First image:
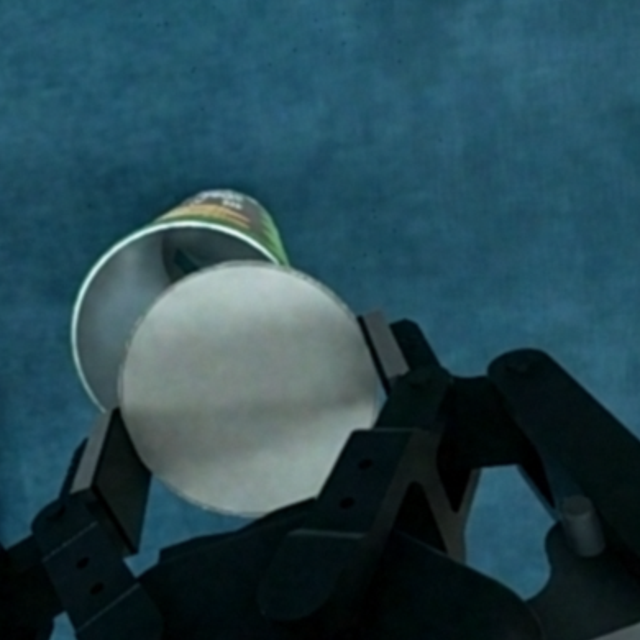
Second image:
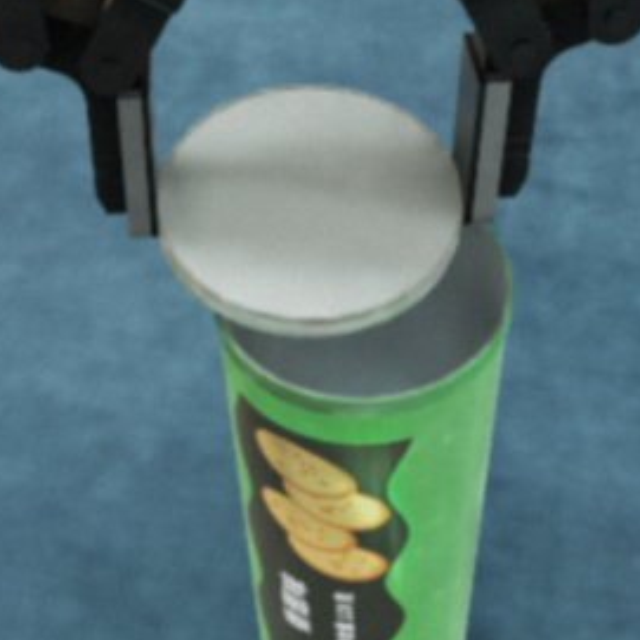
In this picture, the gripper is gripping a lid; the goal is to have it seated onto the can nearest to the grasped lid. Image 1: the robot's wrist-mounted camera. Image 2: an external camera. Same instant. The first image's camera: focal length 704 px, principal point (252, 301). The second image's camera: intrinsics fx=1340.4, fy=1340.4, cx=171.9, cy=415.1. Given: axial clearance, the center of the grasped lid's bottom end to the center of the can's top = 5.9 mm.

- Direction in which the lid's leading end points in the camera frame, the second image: [0.06, 0.52, 0.85]
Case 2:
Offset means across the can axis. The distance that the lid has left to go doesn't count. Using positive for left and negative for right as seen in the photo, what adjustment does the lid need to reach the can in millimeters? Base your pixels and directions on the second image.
-11.6 mm
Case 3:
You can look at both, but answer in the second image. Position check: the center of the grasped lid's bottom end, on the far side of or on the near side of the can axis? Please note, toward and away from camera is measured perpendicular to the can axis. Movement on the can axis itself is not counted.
Far side
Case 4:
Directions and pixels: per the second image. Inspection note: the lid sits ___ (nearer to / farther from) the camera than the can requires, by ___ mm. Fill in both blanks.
Farther from, 16.3 mm
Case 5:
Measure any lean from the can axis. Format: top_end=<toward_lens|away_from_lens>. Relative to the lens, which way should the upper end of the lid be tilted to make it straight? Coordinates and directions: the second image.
top_end=away_from_lens
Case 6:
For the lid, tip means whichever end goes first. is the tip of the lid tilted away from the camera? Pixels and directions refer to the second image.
yes
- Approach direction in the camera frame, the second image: [0.12, 0.59, 0.80]
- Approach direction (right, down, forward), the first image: [0.00, -0.20, 0.98]
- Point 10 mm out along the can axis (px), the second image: (360, 252)
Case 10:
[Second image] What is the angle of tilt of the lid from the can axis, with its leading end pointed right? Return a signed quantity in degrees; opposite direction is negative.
-4
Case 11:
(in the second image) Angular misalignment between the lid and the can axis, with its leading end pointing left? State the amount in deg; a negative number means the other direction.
+4
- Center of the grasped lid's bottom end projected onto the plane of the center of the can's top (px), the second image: (308, 232)
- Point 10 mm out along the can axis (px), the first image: (187, 349)
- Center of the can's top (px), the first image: (190, 340)
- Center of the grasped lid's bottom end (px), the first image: (248, 386)
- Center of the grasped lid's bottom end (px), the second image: (307, 214)
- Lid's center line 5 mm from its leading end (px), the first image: (247, 391)
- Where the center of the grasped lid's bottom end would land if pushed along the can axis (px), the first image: (248, 380)
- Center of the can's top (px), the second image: (360, 282)
